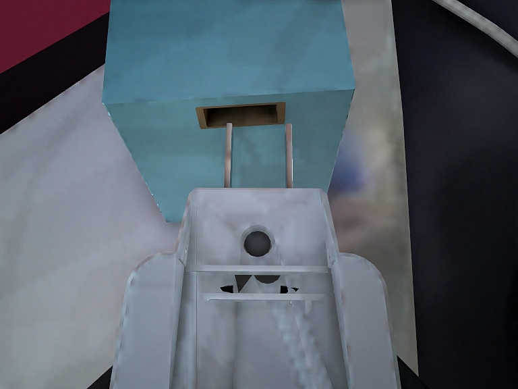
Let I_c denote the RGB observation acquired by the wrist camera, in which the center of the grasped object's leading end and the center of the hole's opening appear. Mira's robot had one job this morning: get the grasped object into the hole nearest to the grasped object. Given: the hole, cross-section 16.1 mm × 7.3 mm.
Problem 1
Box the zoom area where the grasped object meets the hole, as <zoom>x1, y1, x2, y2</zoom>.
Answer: <zoom>110, 20, 420, 330</zoom>
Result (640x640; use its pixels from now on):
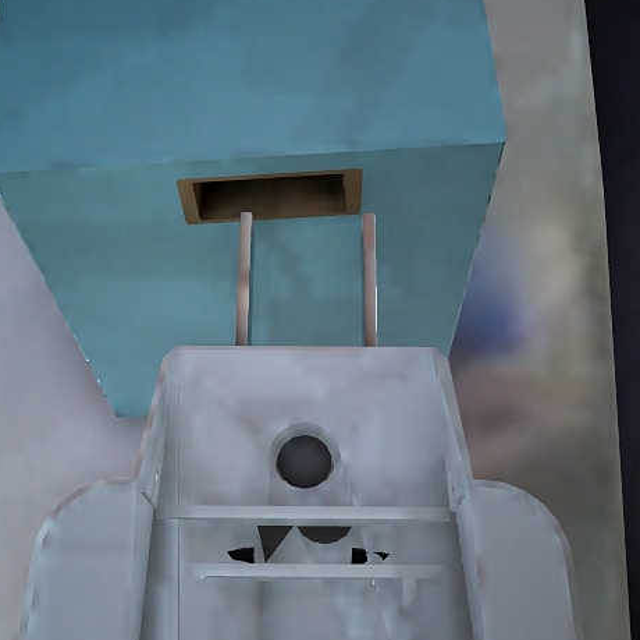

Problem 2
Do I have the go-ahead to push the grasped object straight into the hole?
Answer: Not yet. Tilt the grasped object's tail end 4 deg right and 3 deg toward the camera, pivoting on its leading end. Move the grasped object 4 mm left. Then slide it straight in.

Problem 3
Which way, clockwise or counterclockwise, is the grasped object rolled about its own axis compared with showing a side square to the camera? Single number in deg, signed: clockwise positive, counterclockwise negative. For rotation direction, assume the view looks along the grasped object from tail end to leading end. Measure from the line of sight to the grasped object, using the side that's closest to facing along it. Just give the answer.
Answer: -1
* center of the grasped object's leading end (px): (307, 223)
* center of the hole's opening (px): (271, 197)
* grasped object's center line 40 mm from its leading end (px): (303, 614)
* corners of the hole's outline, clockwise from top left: (191, 182), (347, 173), (346, 211), (200, 220)
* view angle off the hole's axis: 56 deg
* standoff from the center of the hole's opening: 4 mm
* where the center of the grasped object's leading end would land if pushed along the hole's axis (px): (305, 194)
